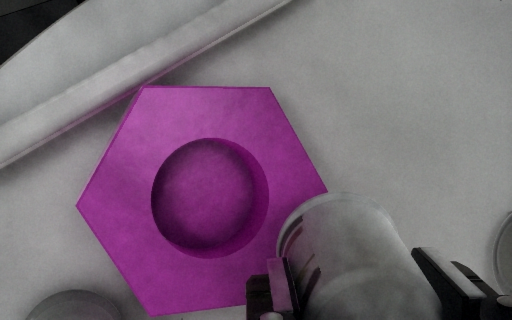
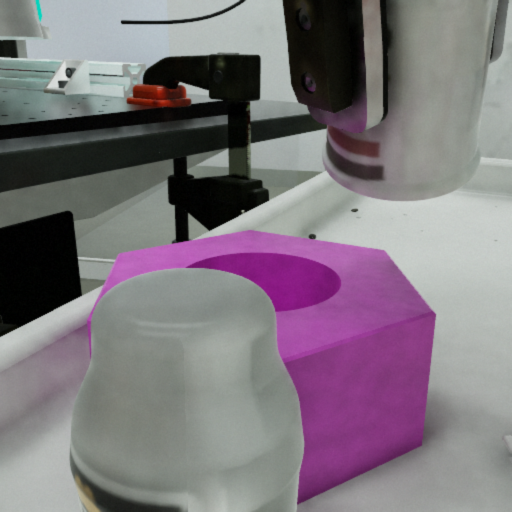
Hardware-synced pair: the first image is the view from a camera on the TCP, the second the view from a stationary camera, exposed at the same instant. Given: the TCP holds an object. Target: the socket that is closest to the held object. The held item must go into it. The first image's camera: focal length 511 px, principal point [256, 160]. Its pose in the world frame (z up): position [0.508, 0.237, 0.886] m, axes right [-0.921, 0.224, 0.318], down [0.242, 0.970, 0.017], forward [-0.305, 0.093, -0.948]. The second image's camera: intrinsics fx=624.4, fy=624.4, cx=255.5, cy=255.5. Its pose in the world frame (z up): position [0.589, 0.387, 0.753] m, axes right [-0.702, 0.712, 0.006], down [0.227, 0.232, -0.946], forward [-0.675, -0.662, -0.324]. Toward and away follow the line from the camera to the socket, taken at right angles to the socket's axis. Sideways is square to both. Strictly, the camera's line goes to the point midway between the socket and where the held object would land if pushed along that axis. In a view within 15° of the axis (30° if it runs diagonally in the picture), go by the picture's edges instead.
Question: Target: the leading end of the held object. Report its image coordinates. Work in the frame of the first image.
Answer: [336, 247]

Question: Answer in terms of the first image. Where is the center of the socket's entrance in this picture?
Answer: [212, 198]

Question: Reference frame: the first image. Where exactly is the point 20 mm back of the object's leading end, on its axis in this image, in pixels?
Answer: [348, 275]

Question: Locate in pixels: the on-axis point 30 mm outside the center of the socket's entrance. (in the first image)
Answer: [232, 206]

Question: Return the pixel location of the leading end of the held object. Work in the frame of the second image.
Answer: [399, 158]

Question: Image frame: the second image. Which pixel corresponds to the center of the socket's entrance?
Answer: [258, 278]

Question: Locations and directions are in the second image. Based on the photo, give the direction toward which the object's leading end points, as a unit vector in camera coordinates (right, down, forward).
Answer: [0.08, 0.76, 0.65]

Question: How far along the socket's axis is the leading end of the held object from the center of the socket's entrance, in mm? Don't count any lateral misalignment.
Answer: 34.8 mm

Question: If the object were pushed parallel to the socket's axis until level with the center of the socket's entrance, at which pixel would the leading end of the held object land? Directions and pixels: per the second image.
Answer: [389, 272]

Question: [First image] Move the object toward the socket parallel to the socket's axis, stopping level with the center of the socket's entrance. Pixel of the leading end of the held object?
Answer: [298, 232]

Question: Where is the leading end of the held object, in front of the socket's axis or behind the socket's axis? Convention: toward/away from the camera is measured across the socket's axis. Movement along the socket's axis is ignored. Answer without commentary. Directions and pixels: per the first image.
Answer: behind

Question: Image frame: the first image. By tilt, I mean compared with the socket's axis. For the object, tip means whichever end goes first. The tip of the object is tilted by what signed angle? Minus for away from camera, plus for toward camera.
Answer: -9.2°

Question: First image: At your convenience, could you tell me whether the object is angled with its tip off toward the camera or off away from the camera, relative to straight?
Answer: Away

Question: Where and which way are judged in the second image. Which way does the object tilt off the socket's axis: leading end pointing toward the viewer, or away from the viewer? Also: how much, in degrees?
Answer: 22.2 degrees away
